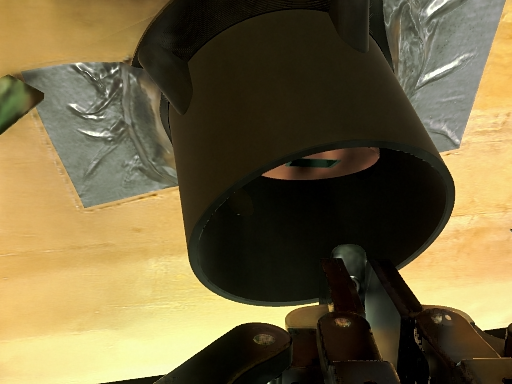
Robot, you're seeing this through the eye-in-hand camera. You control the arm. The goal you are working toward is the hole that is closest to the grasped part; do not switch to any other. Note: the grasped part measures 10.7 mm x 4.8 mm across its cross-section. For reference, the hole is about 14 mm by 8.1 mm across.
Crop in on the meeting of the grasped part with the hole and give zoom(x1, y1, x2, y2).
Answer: zoom(250, 120, 410, 280)
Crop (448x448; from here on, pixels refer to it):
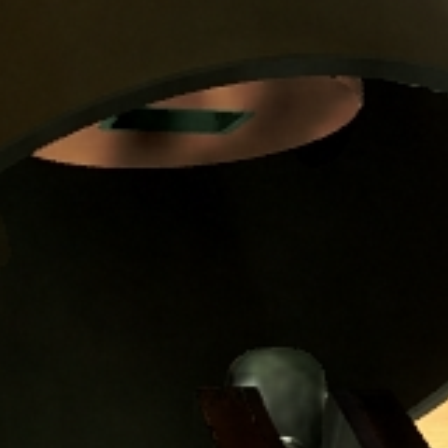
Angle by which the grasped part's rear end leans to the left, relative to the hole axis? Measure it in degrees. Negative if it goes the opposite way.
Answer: +1
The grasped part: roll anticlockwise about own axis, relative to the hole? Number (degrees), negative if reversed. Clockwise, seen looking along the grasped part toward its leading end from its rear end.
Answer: +12
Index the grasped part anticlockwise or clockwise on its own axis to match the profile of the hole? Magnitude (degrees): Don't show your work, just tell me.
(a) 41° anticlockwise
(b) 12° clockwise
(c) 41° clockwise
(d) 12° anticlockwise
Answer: b
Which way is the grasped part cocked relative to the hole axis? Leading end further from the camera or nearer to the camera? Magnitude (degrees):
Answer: Nearer, 1°
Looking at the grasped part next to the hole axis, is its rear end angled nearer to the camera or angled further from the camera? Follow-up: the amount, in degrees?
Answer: Further, 1°
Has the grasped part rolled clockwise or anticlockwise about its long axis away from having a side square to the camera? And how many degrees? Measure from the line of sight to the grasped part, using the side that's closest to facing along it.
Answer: Clockwise, 12°
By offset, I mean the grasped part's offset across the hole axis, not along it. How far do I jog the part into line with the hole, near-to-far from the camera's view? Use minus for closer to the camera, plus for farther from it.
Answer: -4.5 mm
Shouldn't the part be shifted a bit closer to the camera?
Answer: Yes
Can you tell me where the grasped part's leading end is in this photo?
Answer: (272, 350)
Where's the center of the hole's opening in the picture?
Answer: (175, 120)
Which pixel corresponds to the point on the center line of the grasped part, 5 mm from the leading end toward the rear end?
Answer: (275, 394)
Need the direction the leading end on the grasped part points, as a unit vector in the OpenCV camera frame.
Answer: [-0.02, -0.98, 0.22]
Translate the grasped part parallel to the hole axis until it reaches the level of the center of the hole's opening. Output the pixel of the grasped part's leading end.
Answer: (255, 125)
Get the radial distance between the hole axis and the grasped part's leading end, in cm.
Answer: 1.01 cm
